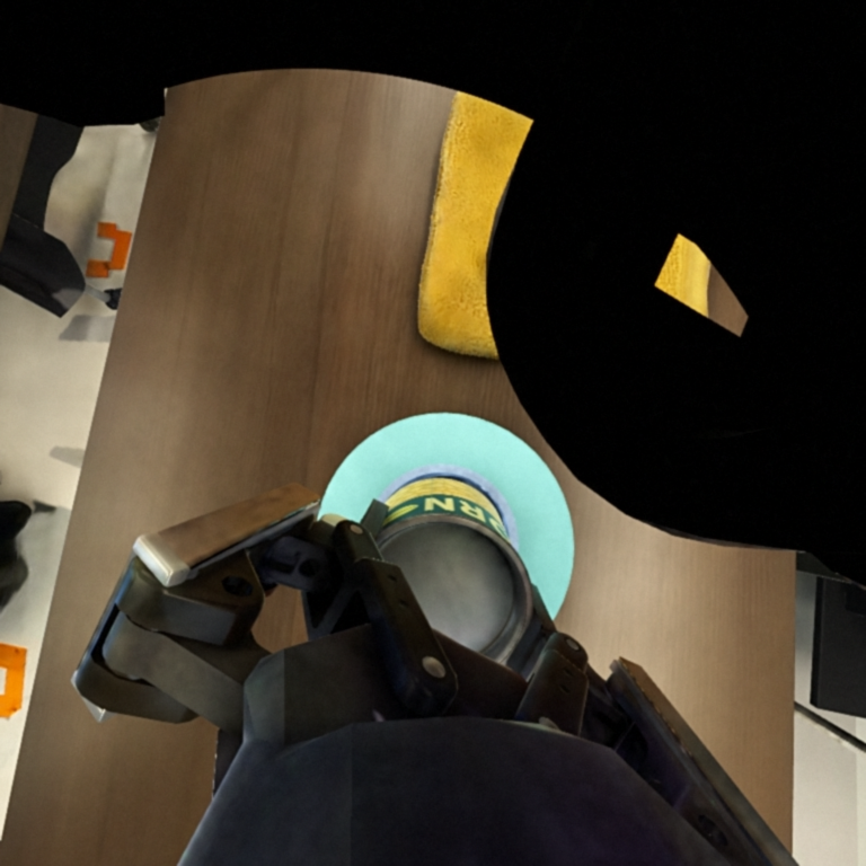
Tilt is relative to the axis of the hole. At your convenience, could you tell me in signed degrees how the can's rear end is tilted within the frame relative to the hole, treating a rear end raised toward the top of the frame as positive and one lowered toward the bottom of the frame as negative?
-16°

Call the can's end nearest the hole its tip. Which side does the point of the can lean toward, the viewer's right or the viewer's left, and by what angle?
The viewer's left, 5°

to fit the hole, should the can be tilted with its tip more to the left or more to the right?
right
